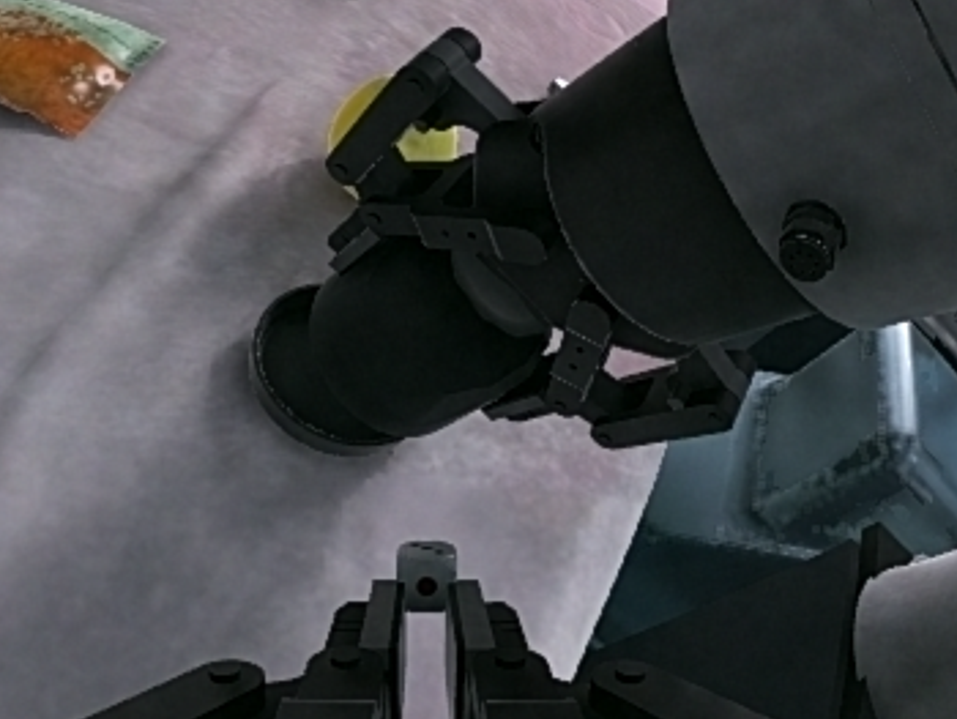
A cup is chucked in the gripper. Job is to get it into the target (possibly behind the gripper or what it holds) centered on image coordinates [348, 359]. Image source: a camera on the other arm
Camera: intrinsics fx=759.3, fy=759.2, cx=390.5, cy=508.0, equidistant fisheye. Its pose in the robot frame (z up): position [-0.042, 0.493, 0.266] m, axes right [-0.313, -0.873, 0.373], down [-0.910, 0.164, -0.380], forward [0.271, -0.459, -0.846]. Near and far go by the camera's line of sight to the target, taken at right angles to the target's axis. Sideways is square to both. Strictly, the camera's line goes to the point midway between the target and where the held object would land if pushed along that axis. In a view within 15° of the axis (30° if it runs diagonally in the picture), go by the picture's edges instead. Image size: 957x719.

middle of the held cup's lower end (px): (394, 346)
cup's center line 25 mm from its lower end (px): (430, 321)
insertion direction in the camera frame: [-0.37, 0.38, 0.85]
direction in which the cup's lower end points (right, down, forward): [-0.54, 0.20, 0.82]
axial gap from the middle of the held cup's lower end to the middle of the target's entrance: 25 mm
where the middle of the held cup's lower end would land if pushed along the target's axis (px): (371, 379)
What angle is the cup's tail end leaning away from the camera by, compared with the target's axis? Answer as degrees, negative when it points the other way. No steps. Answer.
-3
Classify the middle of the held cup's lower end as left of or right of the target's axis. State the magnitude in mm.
13 mm right
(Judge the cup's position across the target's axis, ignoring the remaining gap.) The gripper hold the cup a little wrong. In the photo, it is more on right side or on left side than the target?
Right side
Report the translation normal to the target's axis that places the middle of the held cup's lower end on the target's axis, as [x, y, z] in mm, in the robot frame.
[10.8, 7.4, 0.0]
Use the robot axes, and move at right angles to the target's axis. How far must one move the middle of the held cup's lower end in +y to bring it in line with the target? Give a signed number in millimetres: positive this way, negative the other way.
7
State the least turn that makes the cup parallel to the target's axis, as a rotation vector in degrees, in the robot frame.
[-8, 12, 0]
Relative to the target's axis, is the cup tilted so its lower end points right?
no
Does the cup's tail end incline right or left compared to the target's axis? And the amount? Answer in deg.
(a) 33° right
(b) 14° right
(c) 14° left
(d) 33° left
b
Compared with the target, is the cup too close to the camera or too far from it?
Too close
